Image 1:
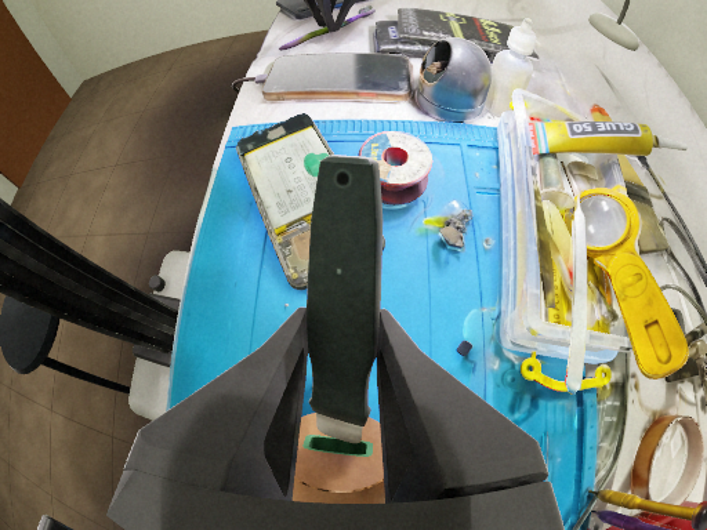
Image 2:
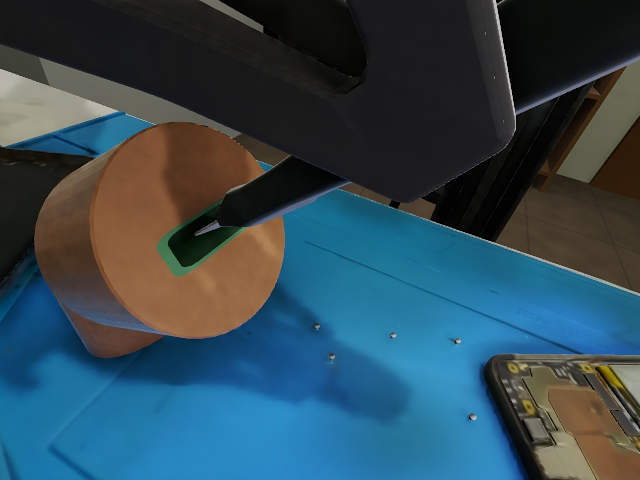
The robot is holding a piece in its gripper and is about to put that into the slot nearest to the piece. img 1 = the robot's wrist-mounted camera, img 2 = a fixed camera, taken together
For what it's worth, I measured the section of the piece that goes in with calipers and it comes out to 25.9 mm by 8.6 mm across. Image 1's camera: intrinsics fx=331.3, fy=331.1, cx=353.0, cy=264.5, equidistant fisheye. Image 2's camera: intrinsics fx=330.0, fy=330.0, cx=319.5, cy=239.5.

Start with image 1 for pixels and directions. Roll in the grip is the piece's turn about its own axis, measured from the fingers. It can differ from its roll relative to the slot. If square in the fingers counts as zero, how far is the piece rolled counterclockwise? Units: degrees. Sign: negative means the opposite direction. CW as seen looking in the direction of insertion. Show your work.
Across its leading end, its midline runs from (319,432) to (357,444)
Square in the fingers, that would run from (318,437) to (358,439)
So it's rolled about 20° clockwise
Answer: -20

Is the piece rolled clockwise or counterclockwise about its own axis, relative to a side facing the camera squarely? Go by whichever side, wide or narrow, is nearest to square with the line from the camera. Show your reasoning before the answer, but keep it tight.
Across its leading end, its midline runs from (319,432) to (357,444)
Square to the camera, that would run from (318,437) to (358,439)
So it's rolled about 20° clockwise
Answer: Clockwise

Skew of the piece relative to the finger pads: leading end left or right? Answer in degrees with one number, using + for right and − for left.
-1

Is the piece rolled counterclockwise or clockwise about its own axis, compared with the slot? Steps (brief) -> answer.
Across its leading end, its midline runs from (319,432) to (357,444)
Matched to the slot, that would run from (318,435) to (358,441)
So it's rolled about 13° clockwise
Answer: Clockwise

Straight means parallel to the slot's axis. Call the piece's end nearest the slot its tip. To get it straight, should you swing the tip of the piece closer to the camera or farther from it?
closer

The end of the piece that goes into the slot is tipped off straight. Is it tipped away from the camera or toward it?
away
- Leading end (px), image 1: (338,438)
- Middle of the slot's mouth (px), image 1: (338,445)
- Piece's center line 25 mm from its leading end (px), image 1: (339,403)
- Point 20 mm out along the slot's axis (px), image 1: (339,413)
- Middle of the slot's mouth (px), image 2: (213,228)
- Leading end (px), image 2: (223,224)
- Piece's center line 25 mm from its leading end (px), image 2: (282,192)
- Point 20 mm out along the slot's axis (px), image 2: (263,219)
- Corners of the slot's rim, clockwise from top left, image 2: (164,239), (237,192), (251,220), (184,271)
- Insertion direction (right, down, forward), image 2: [-0.80, 0.09, 0.60]
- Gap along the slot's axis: 5.1 mm
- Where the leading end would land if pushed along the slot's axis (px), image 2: (212,227)
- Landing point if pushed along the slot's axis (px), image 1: (338,446)
